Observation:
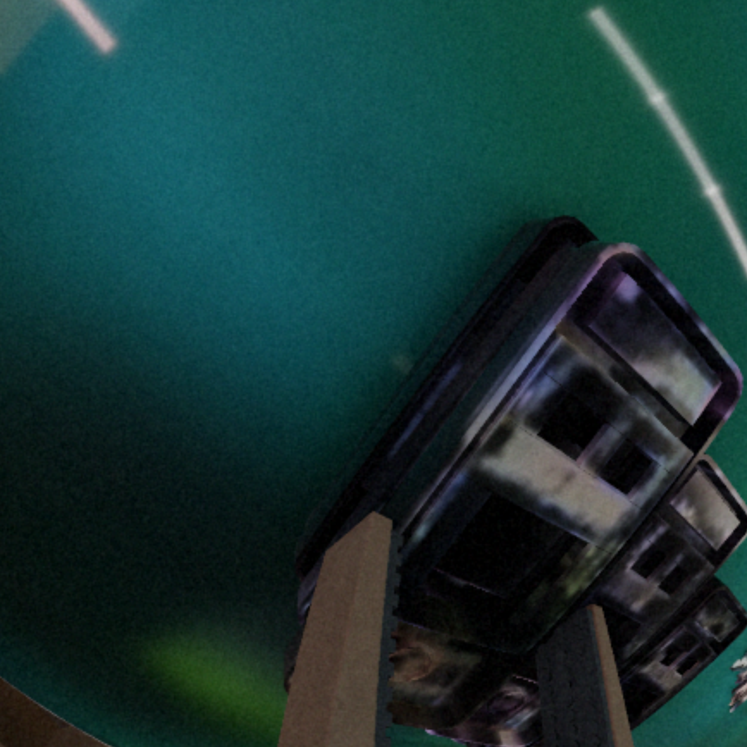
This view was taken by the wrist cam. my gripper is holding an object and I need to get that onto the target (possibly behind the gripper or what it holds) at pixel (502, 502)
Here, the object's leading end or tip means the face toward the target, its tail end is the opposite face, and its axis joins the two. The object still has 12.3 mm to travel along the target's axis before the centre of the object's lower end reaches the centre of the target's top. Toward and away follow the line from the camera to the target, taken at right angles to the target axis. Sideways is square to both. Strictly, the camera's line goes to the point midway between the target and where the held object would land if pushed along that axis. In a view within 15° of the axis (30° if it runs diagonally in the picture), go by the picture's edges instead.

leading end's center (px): x=500, y=526
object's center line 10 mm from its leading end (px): x=515, y=550
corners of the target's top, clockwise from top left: x=588, y=233, x=704, y=369, x=442, y=676, x=286, y=625
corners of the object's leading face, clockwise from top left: x=589, y=227, x=718, y=371, x=442, y=703, x=276, y=658
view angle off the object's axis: 40°
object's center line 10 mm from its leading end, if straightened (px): x=515, y=550
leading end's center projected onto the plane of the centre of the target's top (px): x=484, y=500
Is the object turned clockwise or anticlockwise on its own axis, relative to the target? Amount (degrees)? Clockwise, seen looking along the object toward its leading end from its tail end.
2° anticlockwise
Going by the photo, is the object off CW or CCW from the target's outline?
It's off 2° CCW.
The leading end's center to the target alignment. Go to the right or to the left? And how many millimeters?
4 mm right
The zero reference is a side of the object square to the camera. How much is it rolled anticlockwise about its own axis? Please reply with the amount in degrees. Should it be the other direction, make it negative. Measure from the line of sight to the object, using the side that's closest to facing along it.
26
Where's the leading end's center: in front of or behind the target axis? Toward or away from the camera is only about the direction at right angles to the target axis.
in front
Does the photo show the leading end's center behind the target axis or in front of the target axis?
in front
